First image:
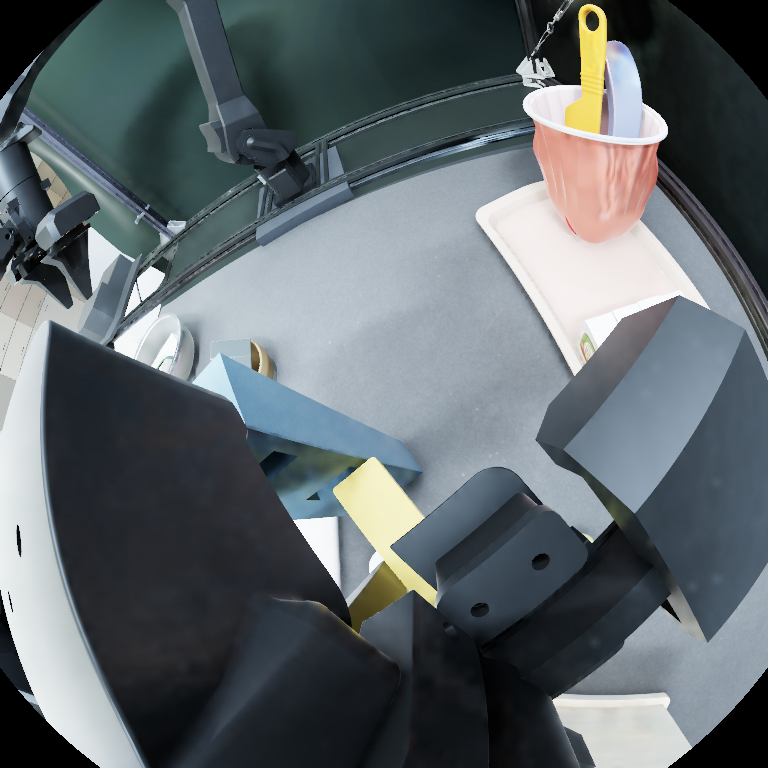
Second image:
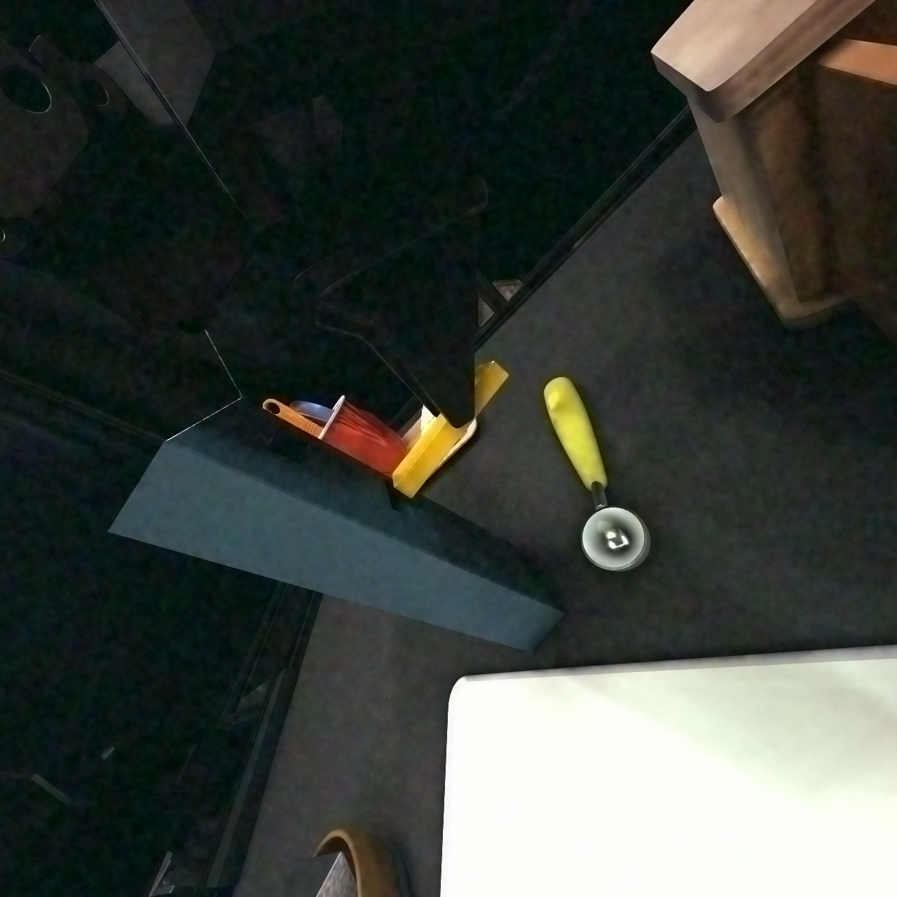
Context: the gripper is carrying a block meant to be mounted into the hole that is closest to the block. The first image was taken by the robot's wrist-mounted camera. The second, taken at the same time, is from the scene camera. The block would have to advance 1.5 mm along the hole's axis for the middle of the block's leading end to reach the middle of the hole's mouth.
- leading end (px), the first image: [355, 473]
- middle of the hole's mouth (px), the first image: [334, 484]
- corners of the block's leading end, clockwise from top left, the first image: [331, 489], [373, 455], [378, 459], [338, 490]
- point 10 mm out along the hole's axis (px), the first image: [344, 502]
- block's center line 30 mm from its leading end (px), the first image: [395, 525]
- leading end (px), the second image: [400, 486]
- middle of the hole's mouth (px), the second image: [399, 498]
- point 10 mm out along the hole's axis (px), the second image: [411, 481]
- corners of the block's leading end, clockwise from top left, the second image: [391, 474], [406, 484], [410, 500], [393, 488]
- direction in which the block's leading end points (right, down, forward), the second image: [-0.62, 0.79, 0.01]
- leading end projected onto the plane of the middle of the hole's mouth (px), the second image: [398, 488]
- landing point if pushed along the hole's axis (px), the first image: [353, 471]
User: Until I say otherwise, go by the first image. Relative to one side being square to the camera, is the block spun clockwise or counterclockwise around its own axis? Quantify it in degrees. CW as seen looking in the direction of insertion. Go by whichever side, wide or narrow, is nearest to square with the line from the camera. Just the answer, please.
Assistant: counterclockwise, 8°
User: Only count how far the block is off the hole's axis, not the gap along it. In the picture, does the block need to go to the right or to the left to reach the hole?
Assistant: It needs to go to the left.
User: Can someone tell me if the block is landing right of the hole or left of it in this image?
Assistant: It's landing right of it.
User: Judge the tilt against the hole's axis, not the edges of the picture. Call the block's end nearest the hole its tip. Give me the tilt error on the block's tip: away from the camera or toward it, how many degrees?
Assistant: Toward the camera, 2°
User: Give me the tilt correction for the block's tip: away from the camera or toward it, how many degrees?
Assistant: Away from the camera, 2°
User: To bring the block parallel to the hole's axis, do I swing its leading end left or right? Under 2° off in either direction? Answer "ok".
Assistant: right
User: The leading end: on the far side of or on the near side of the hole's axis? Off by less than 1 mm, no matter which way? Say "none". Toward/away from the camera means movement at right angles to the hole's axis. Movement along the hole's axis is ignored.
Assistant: near side
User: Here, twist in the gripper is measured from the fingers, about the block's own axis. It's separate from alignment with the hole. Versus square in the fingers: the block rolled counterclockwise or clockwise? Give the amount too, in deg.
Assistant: clockwise, 9°
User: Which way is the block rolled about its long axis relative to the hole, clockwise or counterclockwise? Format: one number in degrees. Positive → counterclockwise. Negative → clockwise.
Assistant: -11
